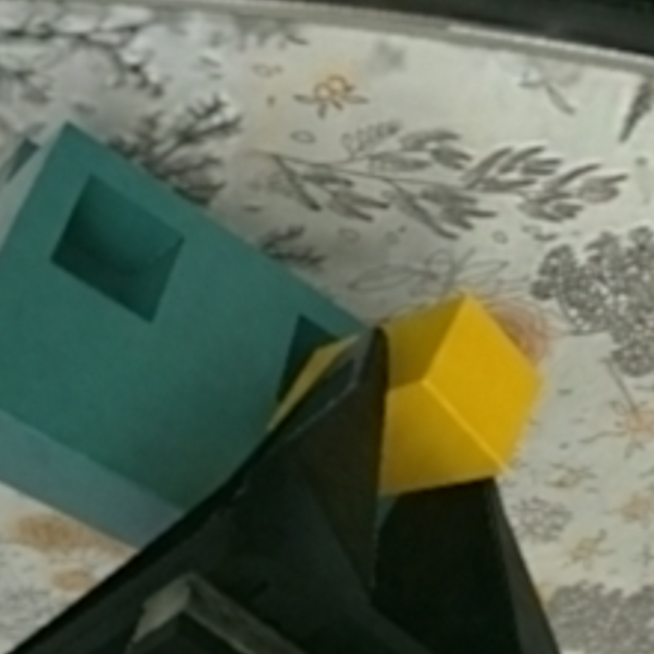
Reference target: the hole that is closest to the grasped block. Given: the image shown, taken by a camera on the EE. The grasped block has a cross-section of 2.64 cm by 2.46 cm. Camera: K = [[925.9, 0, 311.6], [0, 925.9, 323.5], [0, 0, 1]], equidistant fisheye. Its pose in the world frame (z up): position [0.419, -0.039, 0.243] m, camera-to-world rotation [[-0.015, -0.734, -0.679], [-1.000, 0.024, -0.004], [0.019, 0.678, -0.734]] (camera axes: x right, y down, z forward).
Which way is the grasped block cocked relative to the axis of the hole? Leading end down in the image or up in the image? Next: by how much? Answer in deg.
up, 2.1 degrees
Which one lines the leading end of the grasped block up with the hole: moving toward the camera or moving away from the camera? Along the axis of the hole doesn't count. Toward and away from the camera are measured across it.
away
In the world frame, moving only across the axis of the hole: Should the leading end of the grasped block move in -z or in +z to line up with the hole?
-z
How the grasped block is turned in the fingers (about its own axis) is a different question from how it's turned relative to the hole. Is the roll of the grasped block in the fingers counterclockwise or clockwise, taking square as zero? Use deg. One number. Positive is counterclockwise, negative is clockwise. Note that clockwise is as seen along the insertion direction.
-2.8
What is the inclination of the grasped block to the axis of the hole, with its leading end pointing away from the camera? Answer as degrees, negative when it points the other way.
4.0
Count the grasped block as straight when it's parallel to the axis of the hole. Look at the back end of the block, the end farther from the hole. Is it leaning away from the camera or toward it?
Toward it
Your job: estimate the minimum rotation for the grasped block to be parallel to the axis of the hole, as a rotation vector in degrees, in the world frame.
[3, 3, -1]
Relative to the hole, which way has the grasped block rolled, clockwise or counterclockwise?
clockwise
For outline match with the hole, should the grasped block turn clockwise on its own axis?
no
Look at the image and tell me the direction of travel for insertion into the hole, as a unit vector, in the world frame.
[-0.70, 0.64, -0.33]
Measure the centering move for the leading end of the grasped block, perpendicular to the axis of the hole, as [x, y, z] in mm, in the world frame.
[0.9, -8.1, -17.6]
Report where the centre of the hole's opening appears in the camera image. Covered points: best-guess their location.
(328, 380)
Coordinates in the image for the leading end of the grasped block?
(329, 426)
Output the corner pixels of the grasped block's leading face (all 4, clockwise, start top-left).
(315, 350), (387, 423), (343, 503), (265, 428)
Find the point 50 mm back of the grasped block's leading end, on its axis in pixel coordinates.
(489, 381)
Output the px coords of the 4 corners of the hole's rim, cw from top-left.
(299, 312), (376, 363), (358, 449), (275, 399)
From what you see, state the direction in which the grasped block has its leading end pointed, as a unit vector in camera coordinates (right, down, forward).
[-0.60, 0.25, 0.76]
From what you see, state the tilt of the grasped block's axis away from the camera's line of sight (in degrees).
39.4 degrees
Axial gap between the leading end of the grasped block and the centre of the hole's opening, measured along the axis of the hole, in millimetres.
12 mm
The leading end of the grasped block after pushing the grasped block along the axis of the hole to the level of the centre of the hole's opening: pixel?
(297, 437)
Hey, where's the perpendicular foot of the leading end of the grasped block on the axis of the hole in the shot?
(360, 368)
